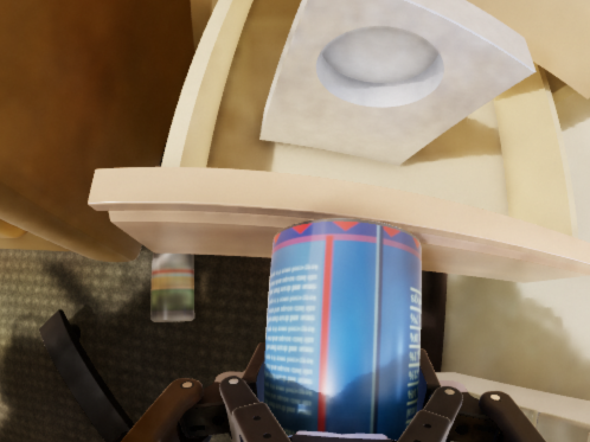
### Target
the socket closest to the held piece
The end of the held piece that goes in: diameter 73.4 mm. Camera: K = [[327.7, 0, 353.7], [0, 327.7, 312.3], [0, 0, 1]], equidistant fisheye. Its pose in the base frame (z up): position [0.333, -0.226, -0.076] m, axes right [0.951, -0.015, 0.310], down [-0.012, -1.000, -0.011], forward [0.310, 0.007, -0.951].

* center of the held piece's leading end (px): (347, 245)
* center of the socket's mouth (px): (380, 71)
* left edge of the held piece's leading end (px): (276, 244)
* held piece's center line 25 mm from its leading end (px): (345, 294)
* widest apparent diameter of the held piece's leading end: 147 px
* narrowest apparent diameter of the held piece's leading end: 46 px
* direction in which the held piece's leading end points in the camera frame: [0.04, -0.99, 0.10]
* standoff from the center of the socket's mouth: 105.7 mm
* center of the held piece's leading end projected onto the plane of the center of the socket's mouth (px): (353, 81)
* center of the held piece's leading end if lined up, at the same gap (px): (380, 241)
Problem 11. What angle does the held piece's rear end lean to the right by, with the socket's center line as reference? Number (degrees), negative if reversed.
-1
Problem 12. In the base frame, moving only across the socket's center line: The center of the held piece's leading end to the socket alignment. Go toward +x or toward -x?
+x
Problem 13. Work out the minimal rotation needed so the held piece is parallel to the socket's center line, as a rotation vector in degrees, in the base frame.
[4, 0, 2]
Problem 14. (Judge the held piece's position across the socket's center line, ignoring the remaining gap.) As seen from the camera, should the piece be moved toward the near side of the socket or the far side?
near
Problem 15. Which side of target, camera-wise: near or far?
Far.
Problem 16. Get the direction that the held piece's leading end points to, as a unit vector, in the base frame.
[0.08, 0.99, -0.08]
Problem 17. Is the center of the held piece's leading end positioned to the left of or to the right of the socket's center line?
left
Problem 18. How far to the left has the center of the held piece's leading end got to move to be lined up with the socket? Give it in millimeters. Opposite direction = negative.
-15.9
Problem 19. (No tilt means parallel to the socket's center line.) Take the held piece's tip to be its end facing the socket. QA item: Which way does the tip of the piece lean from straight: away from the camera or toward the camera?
The tip leans 5° away from the camera.
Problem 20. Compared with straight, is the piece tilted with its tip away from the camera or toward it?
It's tilted with its tip away from the camera.
